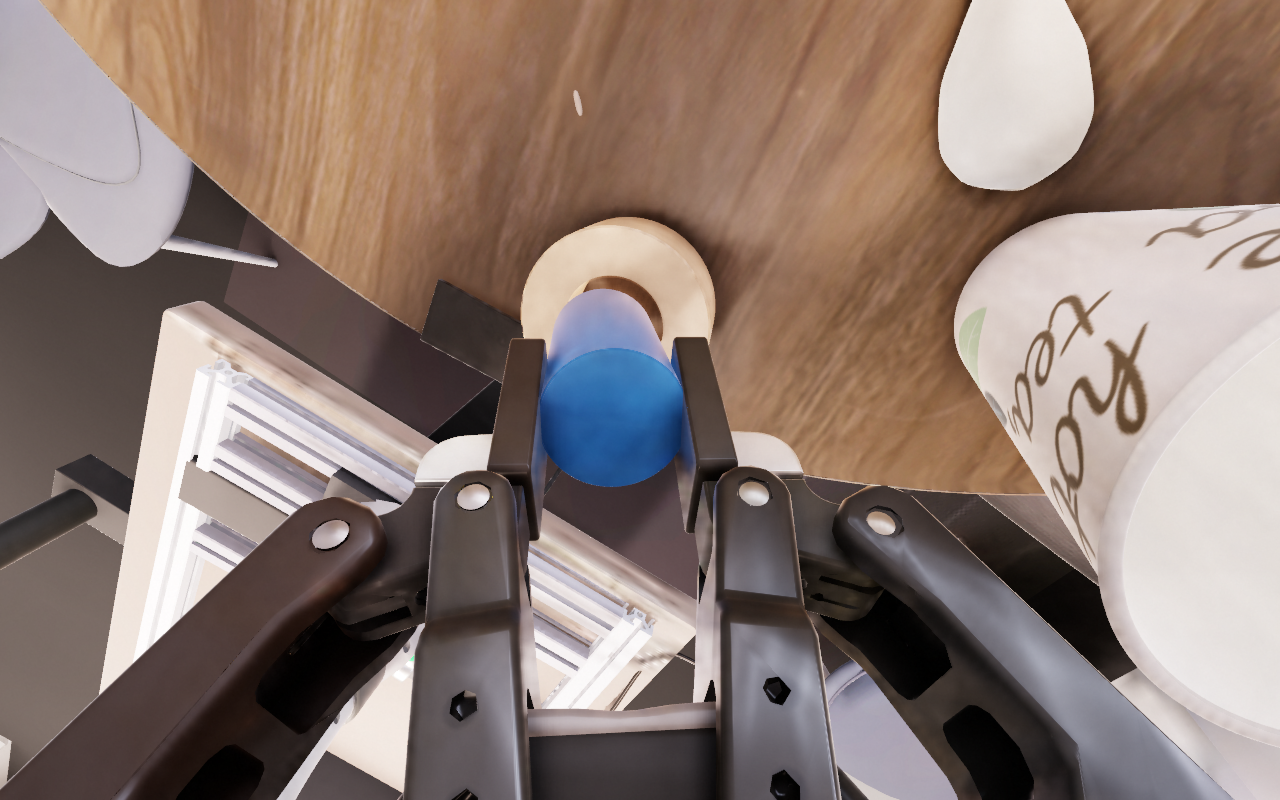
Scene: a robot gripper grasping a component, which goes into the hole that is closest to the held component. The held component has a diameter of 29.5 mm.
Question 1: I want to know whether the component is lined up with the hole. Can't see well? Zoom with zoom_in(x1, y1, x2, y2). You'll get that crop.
zoom_in(390, 190, 700, 500)
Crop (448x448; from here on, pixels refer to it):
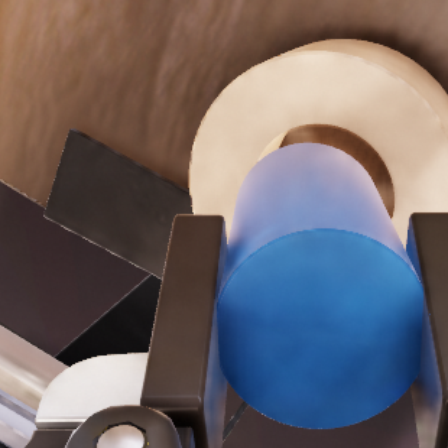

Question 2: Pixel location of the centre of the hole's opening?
(321, 197)

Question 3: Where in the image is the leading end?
(308, 215)

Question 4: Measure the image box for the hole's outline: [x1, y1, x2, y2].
[251, 123, 394, 267]

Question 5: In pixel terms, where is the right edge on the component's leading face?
(380, 213)

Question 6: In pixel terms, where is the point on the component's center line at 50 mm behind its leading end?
(320, 308)

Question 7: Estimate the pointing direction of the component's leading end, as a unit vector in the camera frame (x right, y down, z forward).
[-0.10, -0.37, 0.92]

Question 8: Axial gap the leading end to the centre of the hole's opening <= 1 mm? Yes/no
no

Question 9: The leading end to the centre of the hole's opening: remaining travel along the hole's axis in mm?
12 mm

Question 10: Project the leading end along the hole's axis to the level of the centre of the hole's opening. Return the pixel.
(321, 198)

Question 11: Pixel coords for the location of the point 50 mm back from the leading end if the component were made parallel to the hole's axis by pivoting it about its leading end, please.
(227, 314)

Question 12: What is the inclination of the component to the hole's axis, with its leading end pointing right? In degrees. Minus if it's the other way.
-16

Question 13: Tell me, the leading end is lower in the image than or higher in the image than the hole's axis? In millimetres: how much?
0 mm

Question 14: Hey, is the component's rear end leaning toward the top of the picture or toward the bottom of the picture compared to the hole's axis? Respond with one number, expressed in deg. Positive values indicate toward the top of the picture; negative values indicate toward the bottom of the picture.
1
